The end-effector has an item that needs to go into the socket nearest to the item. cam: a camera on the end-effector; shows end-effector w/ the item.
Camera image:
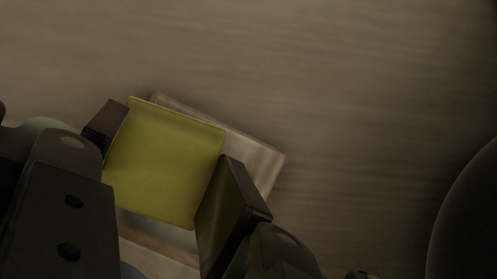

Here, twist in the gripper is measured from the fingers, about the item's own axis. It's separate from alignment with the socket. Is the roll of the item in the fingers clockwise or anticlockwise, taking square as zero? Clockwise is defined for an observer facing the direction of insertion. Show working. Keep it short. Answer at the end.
Across its leading end, its midline runs from [112, 141] to [205, 173]
Square in the fingers, that would run from [114, 136] to [203, 178]
So it's rolled about 6° anticlockwise
So: anticlockwise
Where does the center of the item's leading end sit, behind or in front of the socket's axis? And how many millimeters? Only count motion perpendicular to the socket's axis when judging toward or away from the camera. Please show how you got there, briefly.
Leading end at [159, 157], socket at [185, 204]
Gap along the axis ≈ 9.9 mm
Pushed straight in, it lands at [157, 149]
Its miss has a component of 61.0 px toward the viewer
Scale that way ≈ 2.76 px/mm
Offset = 61.0 / 2.76 = 22.1 mm
So: 22.1 mm in front
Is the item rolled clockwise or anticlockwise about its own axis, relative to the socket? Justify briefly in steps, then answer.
Across its leading end, its midline runs from [112, 141] to [205, 173]
Matched to the socket, that would run from [114, 136] to [203, 178]
So it's rolled about 6° anticlockwise
So: anticlockwise
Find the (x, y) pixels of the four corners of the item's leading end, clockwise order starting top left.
[129, 94], [221, 127], [189, 220], [94, 188]
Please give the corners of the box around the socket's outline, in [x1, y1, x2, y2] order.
[110, 131, 257, 275]
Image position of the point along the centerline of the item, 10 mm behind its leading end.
[161, 164]
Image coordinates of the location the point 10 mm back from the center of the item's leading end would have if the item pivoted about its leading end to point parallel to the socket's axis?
[161, 166]
